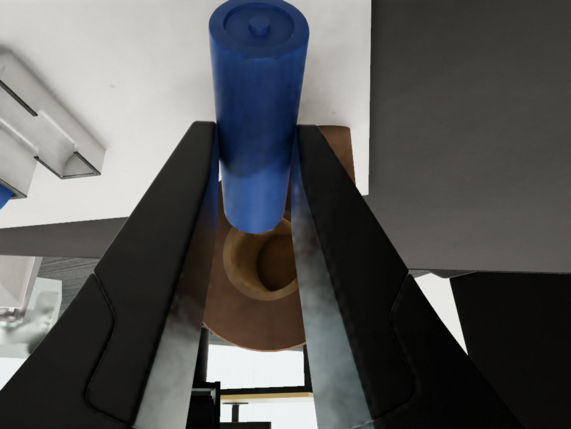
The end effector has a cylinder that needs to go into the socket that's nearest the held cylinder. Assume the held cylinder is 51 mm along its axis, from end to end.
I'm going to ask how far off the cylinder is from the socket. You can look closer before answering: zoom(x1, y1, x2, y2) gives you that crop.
zoom(40, 0, 380, 340)
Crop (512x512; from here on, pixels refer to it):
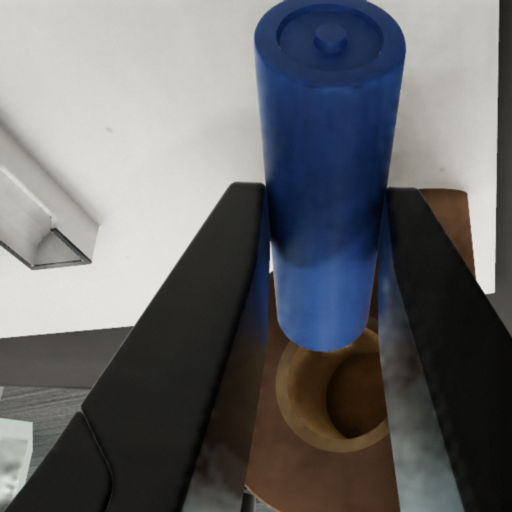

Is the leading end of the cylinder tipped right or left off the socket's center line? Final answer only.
left

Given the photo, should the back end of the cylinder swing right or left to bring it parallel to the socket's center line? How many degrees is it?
left, 14°

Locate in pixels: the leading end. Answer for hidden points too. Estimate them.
[323, 315]

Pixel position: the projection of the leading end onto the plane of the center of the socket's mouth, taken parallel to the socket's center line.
[340, 331]

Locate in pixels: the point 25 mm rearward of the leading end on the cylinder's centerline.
[326, 213]

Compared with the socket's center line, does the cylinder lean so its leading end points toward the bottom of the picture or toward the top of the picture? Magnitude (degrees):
down, 19°

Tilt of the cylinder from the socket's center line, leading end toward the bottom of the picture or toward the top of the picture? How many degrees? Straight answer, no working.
down, 19°

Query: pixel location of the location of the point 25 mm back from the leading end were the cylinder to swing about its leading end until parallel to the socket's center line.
[273, 269]

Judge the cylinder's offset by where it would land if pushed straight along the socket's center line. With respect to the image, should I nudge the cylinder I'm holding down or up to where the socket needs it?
down
